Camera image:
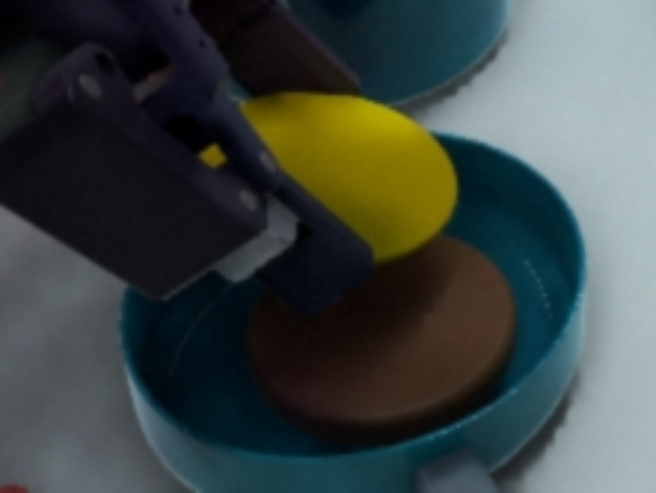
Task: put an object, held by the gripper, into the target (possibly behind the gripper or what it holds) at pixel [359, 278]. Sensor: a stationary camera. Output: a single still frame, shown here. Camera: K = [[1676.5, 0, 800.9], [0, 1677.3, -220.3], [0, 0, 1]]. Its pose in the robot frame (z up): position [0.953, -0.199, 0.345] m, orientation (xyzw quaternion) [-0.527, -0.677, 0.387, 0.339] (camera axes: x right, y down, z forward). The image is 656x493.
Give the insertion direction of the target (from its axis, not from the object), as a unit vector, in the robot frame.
[0.00, 0.00, -1.00]
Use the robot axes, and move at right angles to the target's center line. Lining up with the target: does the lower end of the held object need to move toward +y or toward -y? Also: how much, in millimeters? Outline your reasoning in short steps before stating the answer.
Move to the right ≈ 6.0 mm, along [-0.50, 0.87, 0.00]
Move away from the viewer ≈ -18.1 mm, along [-0.87, -0.50, 0.00]
y: 6.0 × 0.87 + -18.1 × -0.5 = 14.3 mm
Answer: 14.3 mm +y
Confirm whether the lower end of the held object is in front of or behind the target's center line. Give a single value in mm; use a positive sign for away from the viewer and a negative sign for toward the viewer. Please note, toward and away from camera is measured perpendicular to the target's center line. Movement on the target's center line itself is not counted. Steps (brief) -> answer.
Leading end at [324, 178], target at [359, 278]
Gap along the axis ≈ 18.4 mm
Pushed straight in, it lands at [330, 232]
Its miss has a component of 49.8 px away from the viewer
Scale that way ≈ 2.75 px/mm
Offset = 49.8 / 2.75 = 18.1 mm
Answer: 18.1
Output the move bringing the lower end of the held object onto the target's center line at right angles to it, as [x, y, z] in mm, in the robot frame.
[12.8, 14.2, 0.0]
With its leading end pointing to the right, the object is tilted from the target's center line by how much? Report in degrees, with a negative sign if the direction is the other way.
-15
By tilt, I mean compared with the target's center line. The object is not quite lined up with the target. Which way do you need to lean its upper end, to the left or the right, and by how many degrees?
To the left, 15°
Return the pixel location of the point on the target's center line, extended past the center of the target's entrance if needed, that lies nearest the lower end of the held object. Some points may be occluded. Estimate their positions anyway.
[354, 222]
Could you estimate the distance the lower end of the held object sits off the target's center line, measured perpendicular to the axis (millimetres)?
19.1
